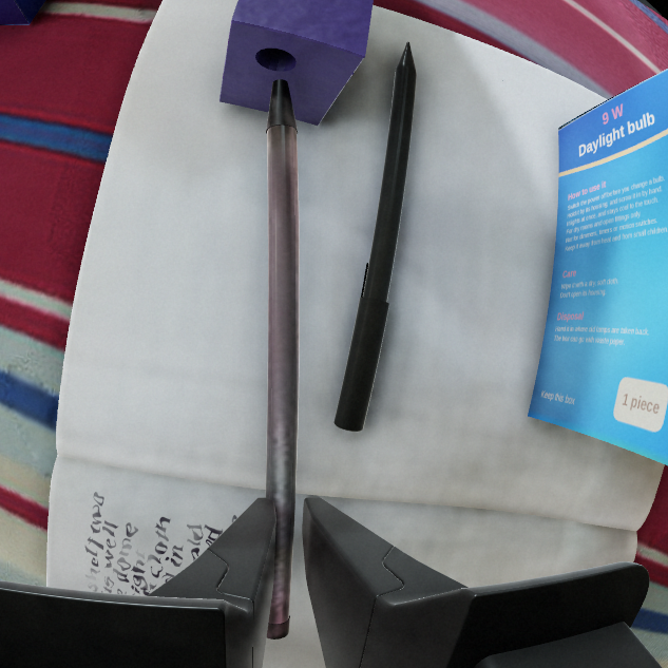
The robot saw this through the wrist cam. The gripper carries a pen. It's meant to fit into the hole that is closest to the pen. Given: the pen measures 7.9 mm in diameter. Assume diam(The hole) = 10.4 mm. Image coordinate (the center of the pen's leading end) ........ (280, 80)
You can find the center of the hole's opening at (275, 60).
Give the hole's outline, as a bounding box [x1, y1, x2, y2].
[255, 48, 296, 71]
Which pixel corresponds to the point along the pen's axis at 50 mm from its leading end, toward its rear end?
(283, 252)
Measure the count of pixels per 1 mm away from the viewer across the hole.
2.1
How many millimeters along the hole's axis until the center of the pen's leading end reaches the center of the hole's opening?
3.0 mm
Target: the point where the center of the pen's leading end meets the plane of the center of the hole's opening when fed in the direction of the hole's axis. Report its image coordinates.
(282, 72)
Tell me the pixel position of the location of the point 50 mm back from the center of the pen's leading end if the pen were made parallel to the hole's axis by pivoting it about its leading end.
(241, 249)
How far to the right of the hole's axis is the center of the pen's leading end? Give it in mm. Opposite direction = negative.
2.3
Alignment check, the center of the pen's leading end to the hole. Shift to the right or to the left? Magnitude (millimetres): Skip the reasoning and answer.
left, 2.3 mm
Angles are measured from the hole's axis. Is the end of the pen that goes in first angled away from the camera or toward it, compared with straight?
away
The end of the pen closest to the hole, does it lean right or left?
It leans left.
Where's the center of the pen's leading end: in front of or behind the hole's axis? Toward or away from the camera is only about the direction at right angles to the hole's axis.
behind
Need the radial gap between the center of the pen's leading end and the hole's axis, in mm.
5.7 mm
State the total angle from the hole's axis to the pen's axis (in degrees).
11.5°
